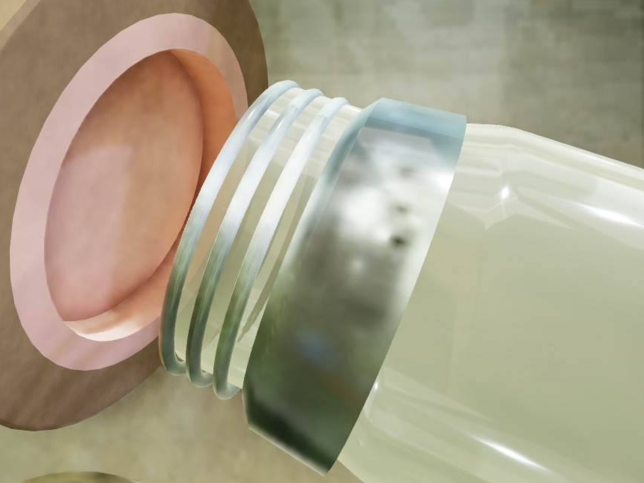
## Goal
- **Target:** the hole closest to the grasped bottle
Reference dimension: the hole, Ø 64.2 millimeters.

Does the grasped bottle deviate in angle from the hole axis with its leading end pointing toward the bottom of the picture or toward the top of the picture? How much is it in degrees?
up, 2°
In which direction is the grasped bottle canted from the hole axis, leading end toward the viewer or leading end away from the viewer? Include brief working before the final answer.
If it were straight, the grasped bottle would be seen about 68° from end-on
It's seen about 76° from end-on
Its tail end leans 76 - 68 = 8° away from the viewer, so its leading end points toward the viewer
Answer: toward
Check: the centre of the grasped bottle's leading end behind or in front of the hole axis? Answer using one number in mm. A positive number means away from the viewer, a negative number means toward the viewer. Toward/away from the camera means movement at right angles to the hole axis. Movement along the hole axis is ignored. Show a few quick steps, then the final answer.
Leading end at [238, 227], hole at [163, 201]
Gap along the axis ≈ 18.8 mm
Pushed straight in, it lands at [164, 200]
Its miss has a component of 0.4 px away from the viewer
Scale that way ≈ 2.44 px/mm
Offset = 0.4 / 2.44 = 0.2 mm
Answer: 0.2
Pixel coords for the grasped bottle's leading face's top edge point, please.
[295, 89]
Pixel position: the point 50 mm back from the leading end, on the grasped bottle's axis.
[482, 328]
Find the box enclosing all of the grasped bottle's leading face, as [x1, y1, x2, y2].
[154, 79, 297, 372]
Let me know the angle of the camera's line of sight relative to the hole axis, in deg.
58°
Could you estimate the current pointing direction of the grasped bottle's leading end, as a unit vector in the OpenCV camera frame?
[-0.91, -0.36, 0.22]
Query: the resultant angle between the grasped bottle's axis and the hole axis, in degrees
8°
